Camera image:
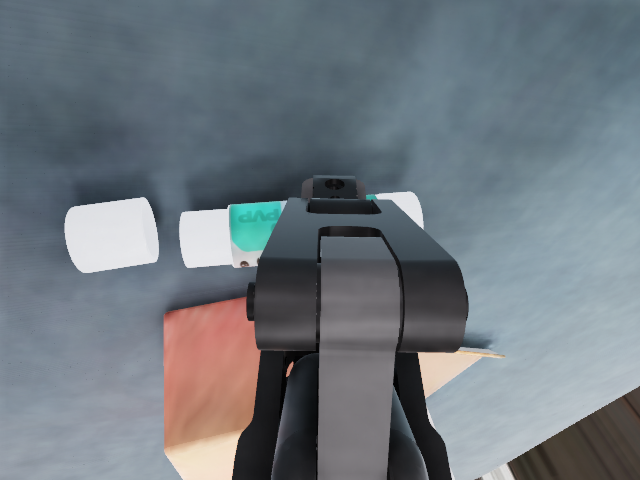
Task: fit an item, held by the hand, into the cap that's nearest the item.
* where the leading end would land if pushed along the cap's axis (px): (151, 245)

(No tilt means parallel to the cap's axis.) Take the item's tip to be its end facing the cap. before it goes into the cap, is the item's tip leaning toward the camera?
no

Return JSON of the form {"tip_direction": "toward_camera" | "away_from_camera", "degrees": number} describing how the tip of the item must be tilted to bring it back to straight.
{"tip_direction": "toward_camera", "degrees": 4.1}
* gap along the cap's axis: 11.8 mm
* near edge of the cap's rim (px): (143, 230)
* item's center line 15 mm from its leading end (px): (228, 236)
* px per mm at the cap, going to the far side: 0.6
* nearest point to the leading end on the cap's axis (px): (183, 224)
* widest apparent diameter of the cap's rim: 57 px
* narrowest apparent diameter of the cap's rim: 12 px

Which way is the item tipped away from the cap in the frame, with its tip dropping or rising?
rising
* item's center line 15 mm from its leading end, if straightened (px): (227, 233)

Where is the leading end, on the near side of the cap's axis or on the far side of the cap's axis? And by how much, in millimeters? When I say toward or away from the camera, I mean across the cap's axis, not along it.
1.7 mm to the near side
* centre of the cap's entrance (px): (150, 229)
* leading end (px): (185, 239)
